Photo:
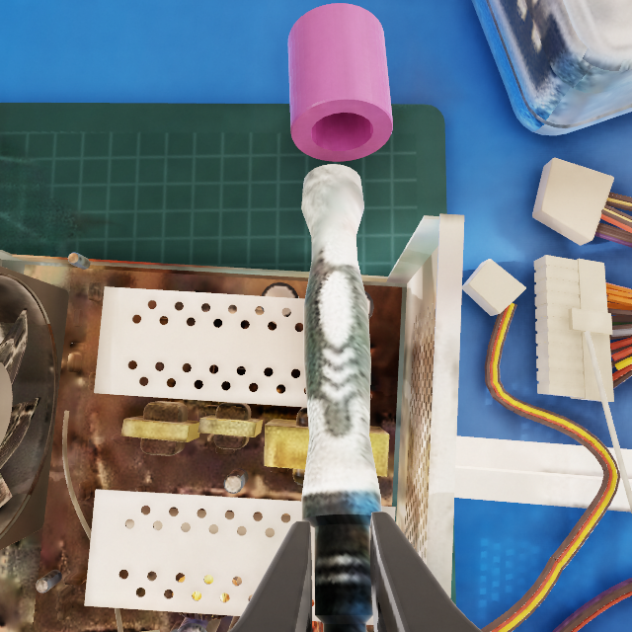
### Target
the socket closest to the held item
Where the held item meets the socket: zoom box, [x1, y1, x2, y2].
[130, 80, 480, 430]
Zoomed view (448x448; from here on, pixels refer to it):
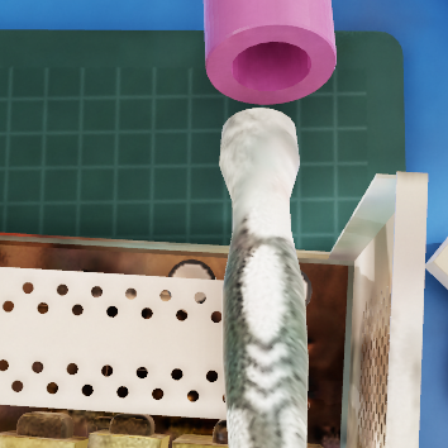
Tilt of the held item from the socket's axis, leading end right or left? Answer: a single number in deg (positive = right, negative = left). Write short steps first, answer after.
Leading end at [258, 129]
50 mm back along its center line: [264, 359]
If it were straight, that would be at [272, 369]
The difference has a component of 7.3 px left
At about 5.62 px/mm, that's 7.3 / 5.62 = 1.3 mm
Its back end leans asin(1.3 / 50) = 1° that way, so its leading end points right
So: 1
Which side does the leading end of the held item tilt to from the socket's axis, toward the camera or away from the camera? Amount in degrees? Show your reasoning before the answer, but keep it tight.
If it were straight, the held item would be seen about 58° from end-on
It's seen about 51° from end-on
Its back end leans 58 - 51 = 7° toward the camera, so its leading end points away from the camera
So: away, 7 degrees
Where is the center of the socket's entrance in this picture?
[271, 67]
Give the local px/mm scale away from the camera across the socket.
2.9
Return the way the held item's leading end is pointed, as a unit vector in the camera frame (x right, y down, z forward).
[-0.01, -0.90, 0.44]
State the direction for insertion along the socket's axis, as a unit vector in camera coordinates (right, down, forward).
[-0.04, -0.94, 0.33]
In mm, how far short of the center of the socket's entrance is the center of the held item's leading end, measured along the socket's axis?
14.7 mm
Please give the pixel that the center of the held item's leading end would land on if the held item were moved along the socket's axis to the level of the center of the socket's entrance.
[255, 69]
